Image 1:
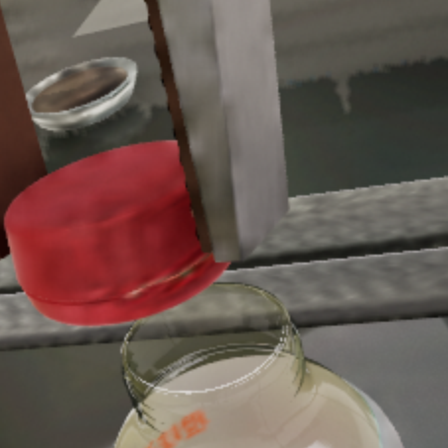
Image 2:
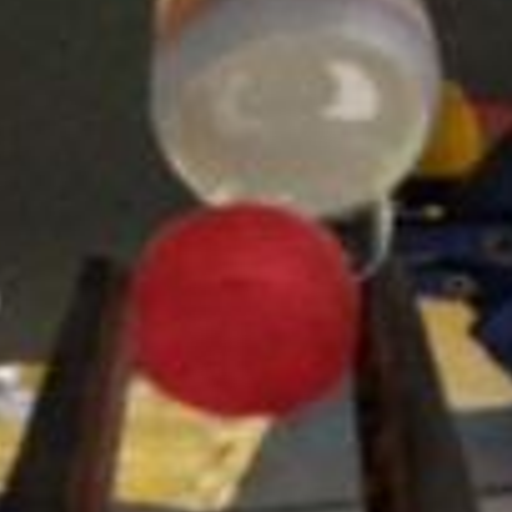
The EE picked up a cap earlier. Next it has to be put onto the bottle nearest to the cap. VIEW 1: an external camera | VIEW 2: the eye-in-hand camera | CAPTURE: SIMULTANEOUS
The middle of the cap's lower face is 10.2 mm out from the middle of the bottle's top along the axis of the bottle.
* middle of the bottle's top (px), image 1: [203, 335]
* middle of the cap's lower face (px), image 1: [133, 272]
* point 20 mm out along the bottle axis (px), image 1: [173, 241]
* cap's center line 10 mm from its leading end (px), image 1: [118, 222]
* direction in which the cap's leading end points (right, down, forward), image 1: [0.30, 0.87, 0.39]
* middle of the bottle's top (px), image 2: [307, 246]
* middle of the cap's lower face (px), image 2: [244, 278]
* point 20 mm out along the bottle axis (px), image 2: [315, 335]
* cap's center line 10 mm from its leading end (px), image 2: [242, 319]
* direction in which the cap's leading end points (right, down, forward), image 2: [0.06, -0.73, 0.68]
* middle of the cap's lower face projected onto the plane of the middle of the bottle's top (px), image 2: [242, 234]
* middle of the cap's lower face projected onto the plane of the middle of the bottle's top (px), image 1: [149, 316]
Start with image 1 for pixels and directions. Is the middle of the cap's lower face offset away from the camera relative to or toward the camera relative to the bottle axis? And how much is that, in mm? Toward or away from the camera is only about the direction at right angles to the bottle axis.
away, 9.9 mm
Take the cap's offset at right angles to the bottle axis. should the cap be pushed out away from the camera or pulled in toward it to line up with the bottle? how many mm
pulled in toward the camera, 9.9 mm
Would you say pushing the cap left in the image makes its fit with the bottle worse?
Yes
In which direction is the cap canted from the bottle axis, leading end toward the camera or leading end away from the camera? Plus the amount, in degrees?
toward, 8 degrees
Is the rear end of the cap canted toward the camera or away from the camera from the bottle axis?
away
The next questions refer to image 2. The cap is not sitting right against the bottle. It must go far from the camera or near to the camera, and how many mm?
Far from the camera, by 4.9 mm.
